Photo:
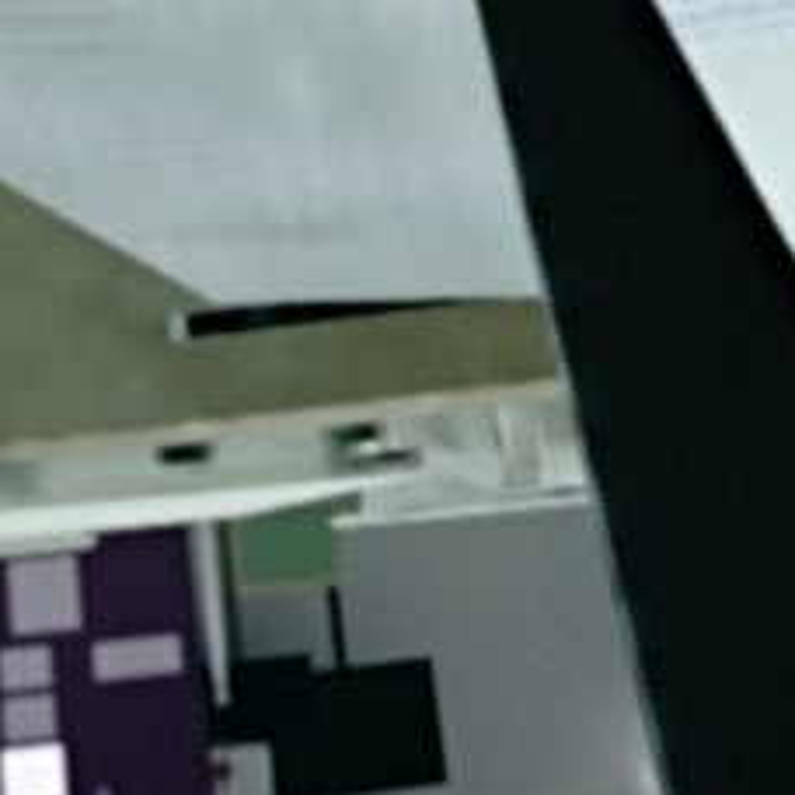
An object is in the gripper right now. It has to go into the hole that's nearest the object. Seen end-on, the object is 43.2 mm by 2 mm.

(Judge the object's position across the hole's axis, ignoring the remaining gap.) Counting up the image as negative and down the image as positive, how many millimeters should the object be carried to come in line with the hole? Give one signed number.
+1.3 mm

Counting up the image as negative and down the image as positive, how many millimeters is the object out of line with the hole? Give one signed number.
-1.3 mm

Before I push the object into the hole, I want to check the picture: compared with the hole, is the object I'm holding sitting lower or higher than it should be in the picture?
higher

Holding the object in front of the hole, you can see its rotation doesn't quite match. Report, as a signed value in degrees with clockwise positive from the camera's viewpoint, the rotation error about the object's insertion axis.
+6 degrees

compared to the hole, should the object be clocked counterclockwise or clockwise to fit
counterclockwise

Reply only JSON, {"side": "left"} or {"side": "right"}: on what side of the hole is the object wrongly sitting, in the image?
{"side": "right"}

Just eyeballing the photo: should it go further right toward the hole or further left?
It should go further left.

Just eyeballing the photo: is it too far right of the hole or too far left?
It's too far right.
